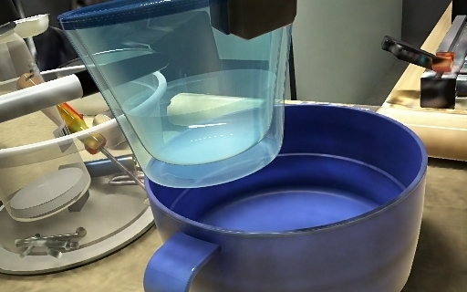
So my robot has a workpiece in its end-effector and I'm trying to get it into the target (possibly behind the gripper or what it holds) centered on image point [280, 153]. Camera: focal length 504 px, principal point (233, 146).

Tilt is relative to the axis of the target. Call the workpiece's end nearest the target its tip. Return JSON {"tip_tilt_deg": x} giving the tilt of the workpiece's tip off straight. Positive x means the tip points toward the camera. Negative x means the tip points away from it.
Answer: {"tip_tilt_deg": 5}
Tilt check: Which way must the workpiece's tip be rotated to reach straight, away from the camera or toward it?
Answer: The tip must be rotated 5° away from the camera.
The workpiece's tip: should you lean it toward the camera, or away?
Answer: away
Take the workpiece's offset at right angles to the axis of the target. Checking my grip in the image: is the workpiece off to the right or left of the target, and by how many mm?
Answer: Left, 25.6 mm
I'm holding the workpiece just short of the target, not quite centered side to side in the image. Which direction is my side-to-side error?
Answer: Leftward.
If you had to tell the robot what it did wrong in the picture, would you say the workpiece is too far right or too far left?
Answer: I'd say it's too far left.
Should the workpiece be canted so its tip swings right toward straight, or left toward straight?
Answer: Left
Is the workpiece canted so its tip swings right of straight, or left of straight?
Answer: Right
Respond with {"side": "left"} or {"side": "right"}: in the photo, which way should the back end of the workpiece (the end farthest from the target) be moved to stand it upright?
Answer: {"side": "right"}
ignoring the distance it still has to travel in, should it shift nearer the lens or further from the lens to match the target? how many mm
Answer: further from the lens, 6.0 mm
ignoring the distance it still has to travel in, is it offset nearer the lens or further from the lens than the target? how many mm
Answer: nearer the lens, 6.0 mm
